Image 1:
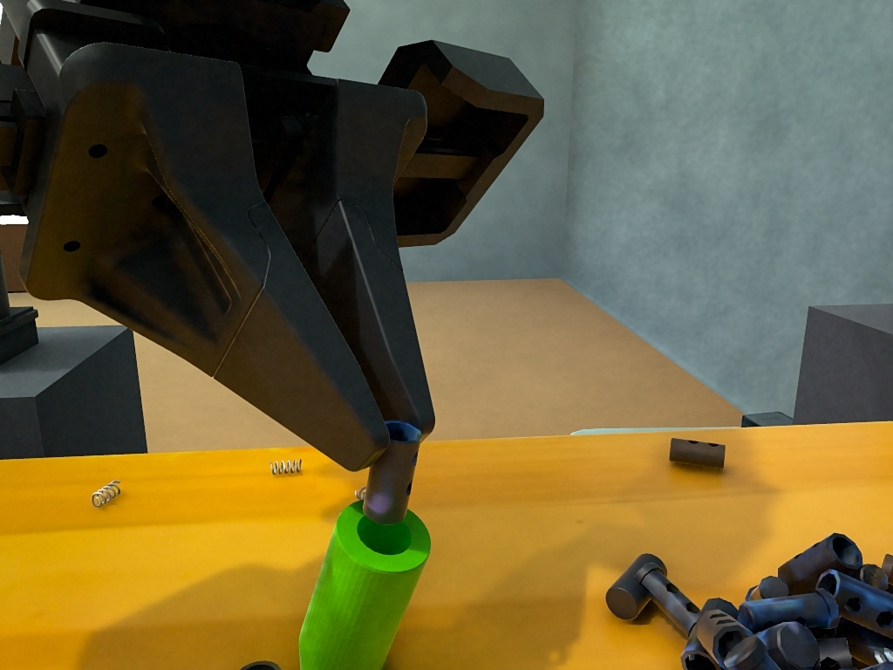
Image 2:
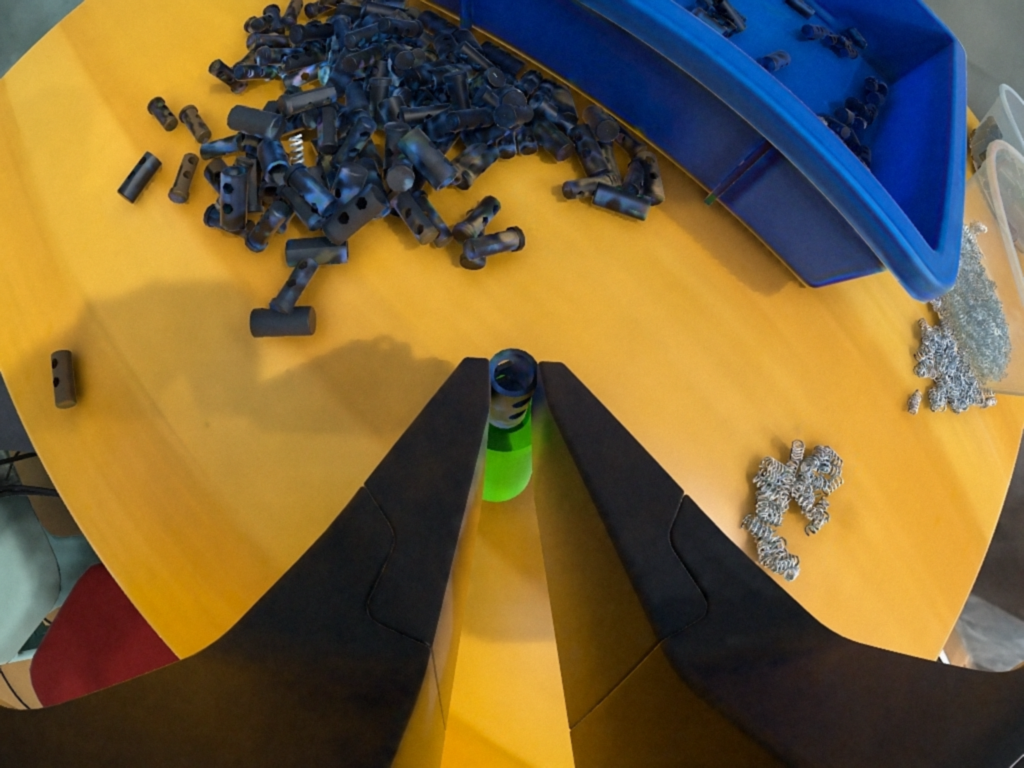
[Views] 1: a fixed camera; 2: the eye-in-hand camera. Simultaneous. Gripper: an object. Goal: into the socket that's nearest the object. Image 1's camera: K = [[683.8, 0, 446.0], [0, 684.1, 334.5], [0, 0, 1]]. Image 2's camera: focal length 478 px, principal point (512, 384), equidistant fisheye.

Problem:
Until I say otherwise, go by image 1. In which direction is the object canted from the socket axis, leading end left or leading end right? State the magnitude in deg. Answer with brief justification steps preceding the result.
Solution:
Leading end at (384, 512)
10 mm back along its center line: (392, 468)
If it were straight, that would be at (398, 473)
The difference has a component of 7.4 px left
At about 5.32 px/mm, that's 7.4 / 5.32 = 1.4 mm
Its rear end leans asin(1.4 / 10) = 8° that way, so its leading end points right
Answer: right, 8°
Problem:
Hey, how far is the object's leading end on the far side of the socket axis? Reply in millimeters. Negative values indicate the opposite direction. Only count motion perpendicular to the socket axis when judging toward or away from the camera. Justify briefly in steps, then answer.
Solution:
Image 1: leading end at (384, 512), socket at (384, 533)
Image 2: leading end at (504, 408), socket at (503, 408)
Let g be the gap along the axis, d the offset away from image 1's camera, and s the offset to the right in image 1
s ≈ -1.5 mm
In image 1 it looks 3.6 mm out along the axis: 0.73 g + 0.68 d = 3.6
In image 2 it looks 0.2 mm out along the axis: 0.47 g - 0.59 d + 0.66 s = 0.2
Solving: g = 3.9 mm, d = 1.1 mm
Answer: 1.1
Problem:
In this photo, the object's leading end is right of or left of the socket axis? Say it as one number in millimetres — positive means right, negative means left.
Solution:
-1.5
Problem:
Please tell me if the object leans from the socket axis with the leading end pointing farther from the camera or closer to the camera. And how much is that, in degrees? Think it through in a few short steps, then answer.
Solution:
Leading end at (384, 512)
10 mm back along its center line: (392, 468)
If it were straight, that would be at (398, 473)
The difference has a component of 2.7 px farther from the camera
At about 3.34 px/mm, that's 2.7 / 3.34 = 0.8 mm
Its rear end leans asin(0.8 / 10) = 5° that way, so its leading end points closer to the camera
Answer: closer, 5°
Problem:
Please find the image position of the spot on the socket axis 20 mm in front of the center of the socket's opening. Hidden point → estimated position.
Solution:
(414, 454)
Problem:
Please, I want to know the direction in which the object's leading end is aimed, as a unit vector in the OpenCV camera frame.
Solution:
[-0.18, 0.92, 0.36]
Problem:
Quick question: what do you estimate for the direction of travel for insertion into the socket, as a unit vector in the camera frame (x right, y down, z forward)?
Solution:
[-0.31, 0.85, 0.44]
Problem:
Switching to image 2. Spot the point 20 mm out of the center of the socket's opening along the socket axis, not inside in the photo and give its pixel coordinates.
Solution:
(511, 353)
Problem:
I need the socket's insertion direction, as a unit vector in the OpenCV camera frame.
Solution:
[-0.08, 0.51, 0.86]
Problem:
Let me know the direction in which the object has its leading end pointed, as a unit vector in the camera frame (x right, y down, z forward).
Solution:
[-0.09, 0.36, 0.93]
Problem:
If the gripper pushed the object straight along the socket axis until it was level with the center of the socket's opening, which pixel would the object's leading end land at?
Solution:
(503, 417)
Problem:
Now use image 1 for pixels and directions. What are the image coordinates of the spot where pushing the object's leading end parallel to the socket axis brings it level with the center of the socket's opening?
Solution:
(379, 526)
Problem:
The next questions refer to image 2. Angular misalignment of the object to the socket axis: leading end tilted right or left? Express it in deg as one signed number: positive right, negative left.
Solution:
-2
